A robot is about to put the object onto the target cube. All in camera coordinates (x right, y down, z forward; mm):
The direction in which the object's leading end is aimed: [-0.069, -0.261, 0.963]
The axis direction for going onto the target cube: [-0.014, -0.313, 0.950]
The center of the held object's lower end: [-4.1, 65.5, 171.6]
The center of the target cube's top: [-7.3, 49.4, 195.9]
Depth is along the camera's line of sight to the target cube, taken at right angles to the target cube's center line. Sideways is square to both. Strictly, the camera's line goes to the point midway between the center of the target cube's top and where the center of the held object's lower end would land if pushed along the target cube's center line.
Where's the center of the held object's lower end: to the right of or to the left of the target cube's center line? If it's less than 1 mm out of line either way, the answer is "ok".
Right
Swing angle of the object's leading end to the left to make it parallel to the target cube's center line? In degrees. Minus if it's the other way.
-3
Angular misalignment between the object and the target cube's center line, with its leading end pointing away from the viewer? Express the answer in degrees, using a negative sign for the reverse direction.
3
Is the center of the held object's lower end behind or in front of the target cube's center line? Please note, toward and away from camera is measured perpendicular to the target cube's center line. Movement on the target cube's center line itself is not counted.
Behind
